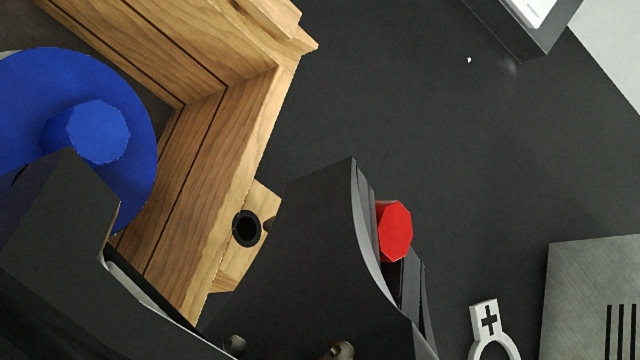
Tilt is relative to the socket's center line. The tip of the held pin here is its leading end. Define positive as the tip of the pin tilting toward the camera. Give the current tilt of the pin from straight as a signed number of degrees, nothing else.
2.3
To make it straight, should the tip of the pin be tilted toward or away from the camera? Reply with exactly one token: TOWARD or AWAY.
AWAY
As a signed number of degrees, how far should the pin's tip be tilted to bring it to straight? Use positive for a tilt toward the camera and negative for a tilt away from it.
-2.3°
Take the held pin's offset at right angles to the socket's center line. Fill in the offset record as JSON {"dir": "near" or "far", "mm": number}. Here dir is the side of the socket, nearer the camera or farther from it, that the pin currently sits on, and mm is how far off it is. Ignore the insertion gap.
{"dir": "far", "mm": 4.2}
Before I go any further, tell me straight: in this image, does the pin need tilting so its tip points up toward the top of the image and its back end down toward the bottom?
No
